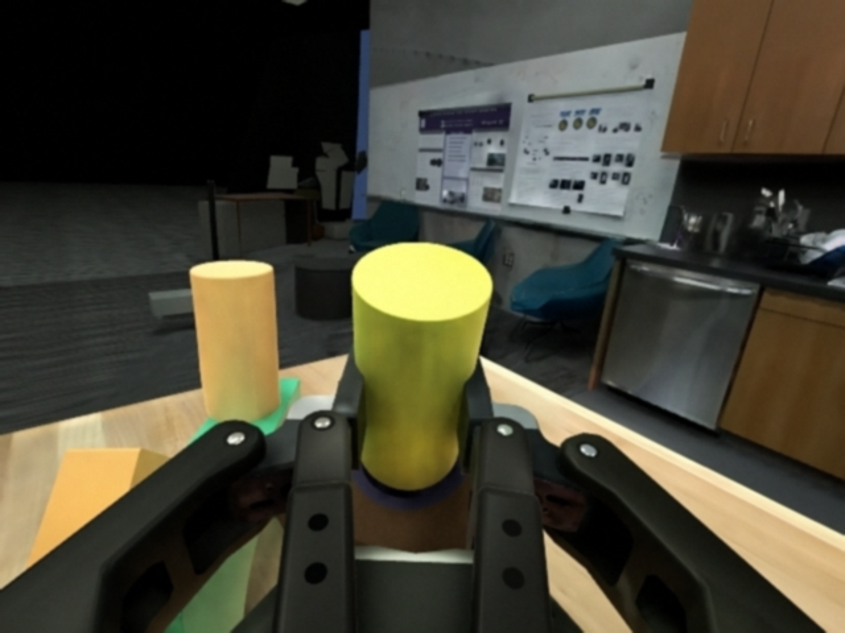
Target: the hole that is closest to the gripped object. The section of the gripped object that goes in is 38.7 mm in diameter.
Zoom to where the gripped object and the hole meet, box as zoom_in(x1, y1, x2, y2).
zoom_in(280, 110, 720, 550)
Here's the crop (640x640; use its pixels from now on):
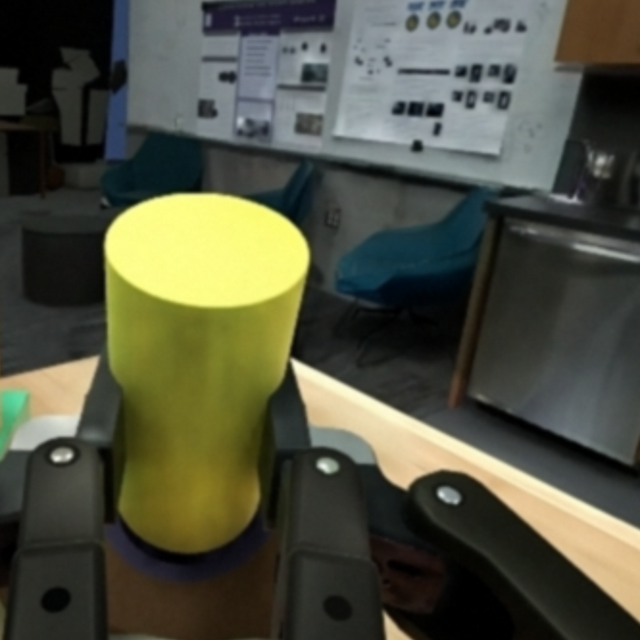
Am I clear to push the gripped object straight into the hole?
No. Tilt the gripped object's tail end 8.1 degrees to the left, pivoting on its leading end. Move the gripped object 2.6 mm further from the camera. Then guide it straight in.
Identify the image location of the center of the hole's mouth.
(190, 490)
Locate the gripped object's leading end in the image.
(188, 484)
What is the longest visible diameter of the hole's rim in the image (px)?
152
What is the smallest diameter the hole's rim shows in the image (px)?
133
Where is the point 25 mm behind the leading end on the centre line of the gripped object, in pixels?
(194, 421)
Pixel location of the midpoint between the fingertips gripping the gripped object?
(195, 375)
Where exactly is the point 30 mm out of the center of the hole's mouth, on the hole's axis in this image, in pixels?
(179, 418)
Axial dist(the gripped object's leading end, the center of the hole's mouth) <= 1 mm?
No
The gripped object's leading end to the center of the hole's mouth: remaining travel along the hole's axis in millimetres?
6.7 mm
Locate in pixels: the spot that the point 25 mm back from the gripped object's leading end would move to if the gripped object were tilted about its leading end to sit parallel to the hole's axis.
(178, 422)
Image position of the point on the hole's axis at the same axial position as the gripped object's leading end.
(188, 476)
